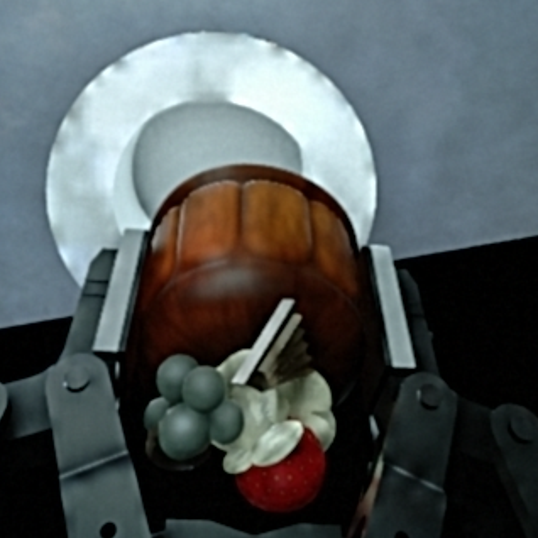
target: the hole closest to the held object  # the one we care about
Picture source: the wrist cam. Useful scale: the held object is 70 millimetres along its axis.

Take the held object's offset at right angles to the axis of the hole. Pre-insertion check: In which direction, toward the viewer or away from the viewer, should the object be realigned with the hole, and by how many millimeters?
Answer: Toward the viewer, 12.1 mm
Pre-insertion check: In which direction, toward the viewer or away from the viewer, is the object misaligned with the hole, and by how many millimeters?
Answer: Away from the viewer, 12.1 mm
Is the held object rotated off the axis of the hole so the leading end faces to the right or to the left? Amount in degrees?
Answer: 3° right
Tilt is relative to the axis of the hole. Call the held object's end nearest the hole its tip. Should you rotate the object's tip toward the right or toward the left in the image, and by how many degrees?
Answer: Toward the left, 3°
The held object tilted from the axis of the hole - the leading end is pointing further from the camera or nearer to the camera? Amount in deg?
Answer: 12° nearer
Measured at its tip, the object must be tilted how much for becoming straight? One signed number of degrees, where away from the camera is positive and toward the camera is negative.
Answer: +12°
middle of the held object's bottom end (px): [252, 255]
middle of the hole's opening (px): [214, 199]
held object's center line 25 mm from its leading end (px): [249, 310]
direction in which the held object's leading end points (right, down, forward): [-0.01, -0.38, 0.92]
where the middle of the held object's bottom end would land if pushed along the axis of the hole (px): [250, 234]
